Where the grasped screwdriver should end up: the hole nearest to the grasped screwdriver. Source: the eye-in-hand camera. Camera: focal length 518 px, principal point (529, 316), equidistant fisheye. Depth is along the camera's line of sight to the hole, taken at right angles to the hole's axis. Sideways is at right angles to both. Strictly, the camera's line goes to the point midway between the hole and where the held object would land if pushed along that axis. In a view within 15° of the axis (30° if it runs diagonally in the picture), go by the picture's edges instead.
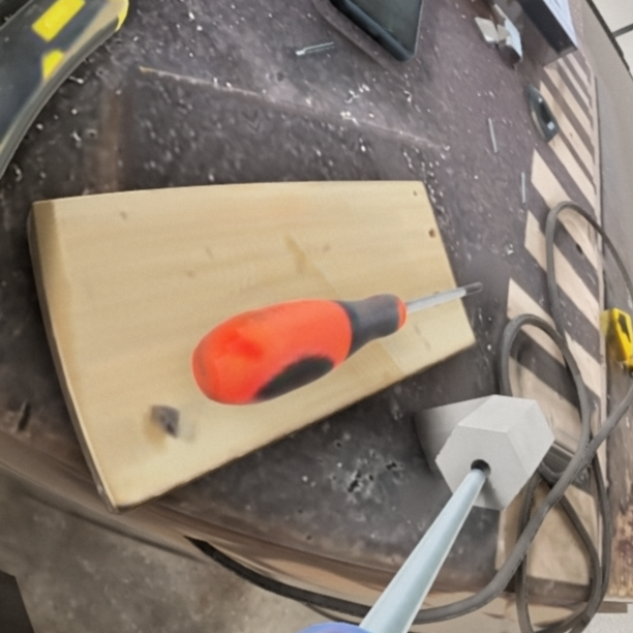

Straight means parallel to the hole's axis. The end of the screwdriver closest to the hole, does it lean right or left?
It leans left.
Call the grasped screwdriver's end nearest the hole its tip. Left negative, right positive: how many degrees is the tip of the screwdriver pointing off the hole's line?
-4°
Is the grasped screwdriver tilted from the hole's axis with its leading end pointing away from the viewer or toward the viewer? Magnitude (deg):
16 deg away
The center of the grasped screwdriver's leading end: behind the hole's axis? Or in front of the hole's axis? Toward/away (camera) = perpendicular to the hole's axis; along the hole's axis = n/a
behind
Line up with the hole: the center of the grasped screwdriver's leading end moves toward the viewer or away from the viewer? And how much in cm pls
0.19 cm toward
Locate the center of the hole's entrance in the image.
(480, 469)
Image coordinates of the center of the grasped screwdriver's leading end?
(476, 476)
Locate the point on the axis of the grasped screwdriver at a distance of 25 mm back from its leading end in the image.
(467, 493)
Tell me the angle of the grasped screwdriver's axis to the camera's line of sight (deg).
16
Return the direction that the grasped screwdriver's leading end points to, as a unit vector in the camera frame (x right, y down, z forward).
[0.03, 0.06, 1.00]
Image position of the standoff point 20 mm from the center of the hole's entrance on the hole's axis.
(462, 489)
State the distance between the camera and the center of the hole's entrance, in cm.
20.9 cm
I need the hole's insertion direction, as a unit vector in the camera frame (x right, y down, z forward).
[0.26, -0.12, 0.96]
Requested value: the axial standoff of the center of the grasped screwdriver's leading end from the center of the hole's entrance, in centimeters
0.33
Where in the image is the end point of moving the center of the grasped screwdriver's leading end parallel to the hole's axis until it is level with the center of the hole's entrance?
(479, 473)
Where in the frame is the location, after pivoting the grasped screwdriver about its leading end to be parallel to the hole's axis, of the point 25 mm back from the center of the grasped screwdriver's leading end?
(452, 504)
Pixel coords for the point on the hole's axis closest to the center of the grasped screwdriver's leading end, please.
(477, 472)
